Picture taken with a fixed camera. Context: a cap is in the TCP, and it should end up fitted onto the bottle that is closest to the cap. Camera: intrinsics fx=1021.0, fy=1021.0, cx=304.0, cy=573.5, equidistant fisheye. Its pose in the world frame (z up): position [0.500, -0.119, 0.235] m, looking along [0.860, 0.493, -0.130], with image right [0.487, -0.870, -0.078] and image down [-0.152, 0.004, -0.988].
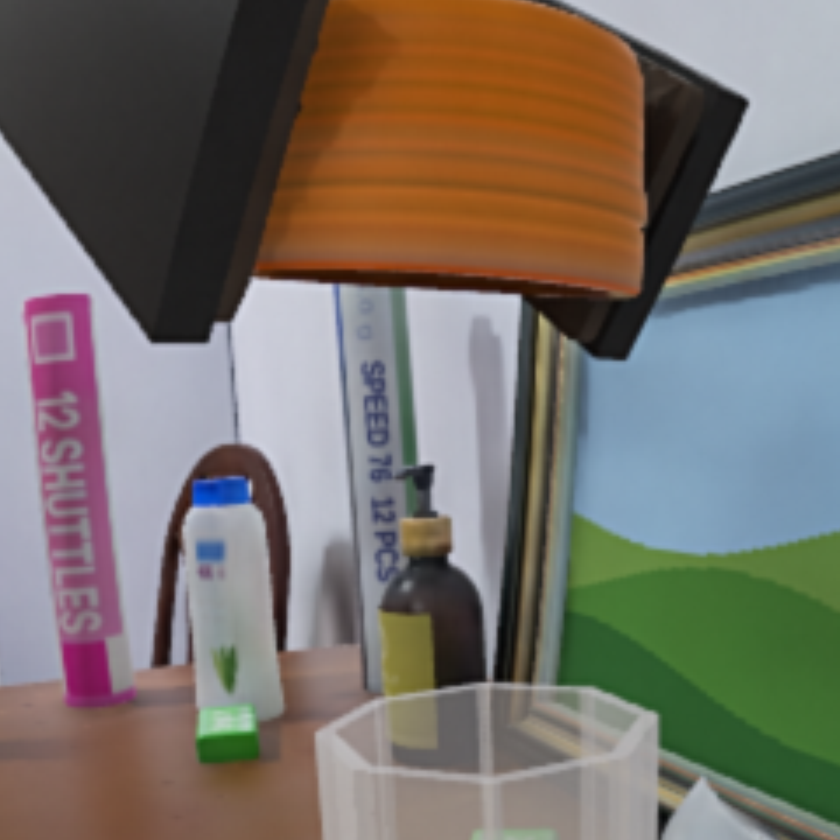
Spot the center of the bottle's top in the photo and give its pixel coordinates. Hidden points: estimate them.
(487, 724)
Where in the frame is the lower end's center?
(429, 282)
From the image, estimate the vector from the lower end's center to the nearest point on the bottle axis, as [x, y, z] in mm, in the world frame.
[-1.1, -2.8, 0.0]
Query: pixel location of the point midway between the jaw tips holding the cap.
(480, 191)
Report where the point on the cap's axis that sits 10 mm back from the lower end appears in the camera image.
(435, 153)
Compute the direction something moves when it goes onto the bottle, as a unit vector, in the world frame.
[0.00, 0.00, -1.00]
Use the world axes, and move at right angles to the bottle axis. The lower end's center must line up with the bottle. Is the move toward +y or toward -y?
-y
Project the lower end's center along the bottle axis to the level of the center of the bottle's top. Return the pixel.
(458, 719)
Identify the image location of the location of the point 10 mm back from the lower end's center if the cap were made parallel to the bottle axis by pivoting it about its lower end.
(418, 156)
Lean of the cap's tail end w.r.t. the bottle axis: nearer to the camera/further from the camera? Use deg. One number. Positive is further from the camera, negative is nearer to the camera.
-5.7
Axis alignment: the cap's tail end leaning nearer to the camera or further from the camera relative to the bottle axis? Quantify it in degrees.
5.7 degrees nearer
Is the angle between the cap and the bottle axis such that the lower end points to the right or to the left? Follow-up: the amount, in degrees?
7.6 degrees left
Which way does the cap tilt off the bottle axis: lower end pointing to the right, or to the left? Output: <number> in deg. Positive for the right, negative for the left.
-7.6
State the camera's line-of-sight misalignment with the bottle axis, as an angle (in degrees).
73.4
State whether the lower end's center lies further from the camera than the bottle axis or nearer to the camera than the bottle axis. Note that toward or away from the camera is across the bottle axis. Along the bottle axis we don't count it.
further
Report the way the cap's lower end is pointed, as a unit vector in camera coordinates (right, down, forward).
[-0.04, 0.97, 0.25]
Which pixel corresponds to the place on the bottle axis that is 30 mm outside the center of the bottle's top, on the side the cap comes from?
(463, 327)
